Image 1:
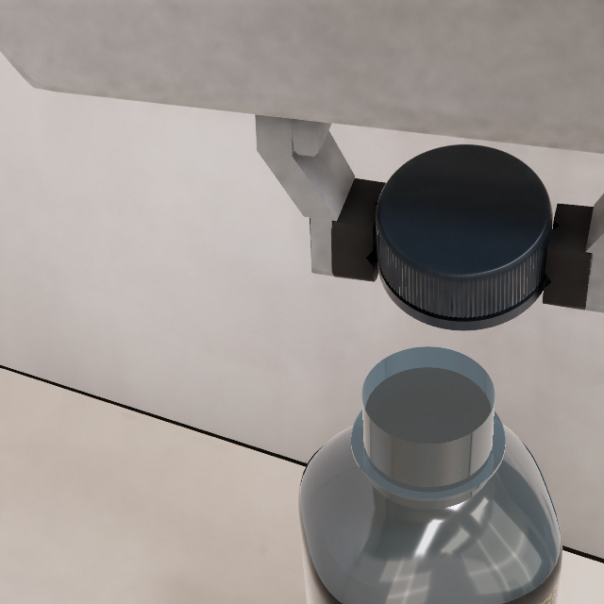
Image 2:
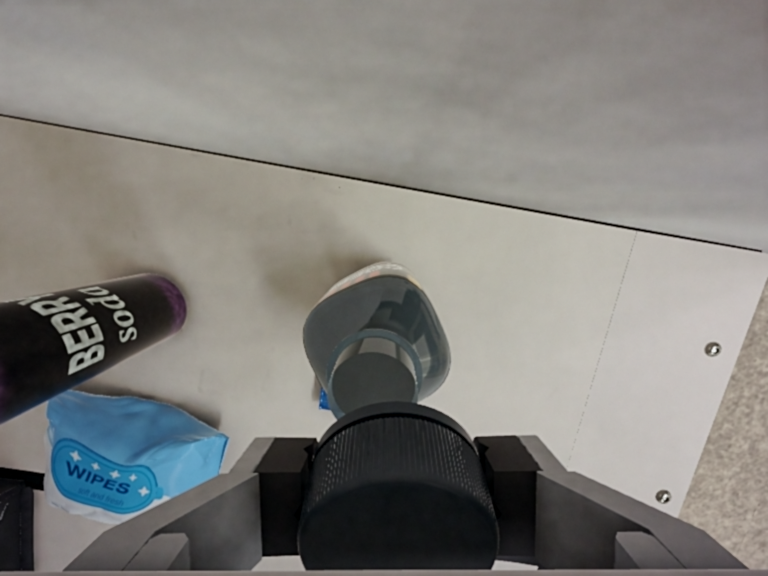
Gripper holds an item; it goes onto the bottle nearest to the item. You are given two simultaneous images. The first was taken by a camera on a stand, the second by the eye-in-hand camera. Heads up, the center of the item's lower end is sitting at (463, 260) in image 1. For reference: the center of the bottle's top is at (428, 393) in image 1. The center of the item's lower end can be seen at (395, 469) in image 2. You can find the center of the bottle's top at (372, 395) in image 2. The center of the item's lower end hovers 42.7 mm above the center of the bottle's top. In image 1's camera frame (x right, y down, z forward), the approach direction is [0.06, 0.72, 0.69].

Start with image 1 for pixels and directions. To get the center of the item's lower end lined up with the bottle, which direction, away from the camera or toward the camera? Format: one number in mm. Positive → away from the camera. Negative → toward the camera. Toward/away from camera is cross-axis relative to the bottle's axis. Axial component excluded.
-1.8
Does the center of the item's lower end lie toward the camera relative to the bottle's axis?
No
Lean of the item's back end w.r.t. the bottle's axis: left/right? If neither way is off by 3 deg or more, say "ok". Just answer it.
ok
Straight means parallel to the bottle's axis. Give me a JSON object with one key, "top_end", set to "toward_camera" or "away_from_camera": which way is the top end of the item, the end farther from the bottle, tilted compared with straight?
{"top_end": "toward_camera"}
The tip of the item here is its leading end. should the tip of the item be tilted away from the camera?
no
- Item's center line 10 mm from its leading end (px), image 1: (463, 232)
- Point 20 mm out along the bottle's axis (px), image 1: (428, 336)
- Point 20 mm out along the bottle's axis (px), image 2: (369, 427)
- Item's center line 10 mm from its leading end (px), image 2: (396, 509)
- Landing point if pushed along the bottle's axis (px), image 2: (393, 387)
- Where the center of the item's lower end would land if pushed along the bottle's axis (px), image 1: (460, 389)
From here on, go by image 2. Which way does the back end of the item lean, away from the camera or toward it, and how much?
Away from the camera, 10 degrees.
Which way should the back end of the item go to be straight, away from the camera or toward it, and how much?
Toward the camera, 10 degrees.
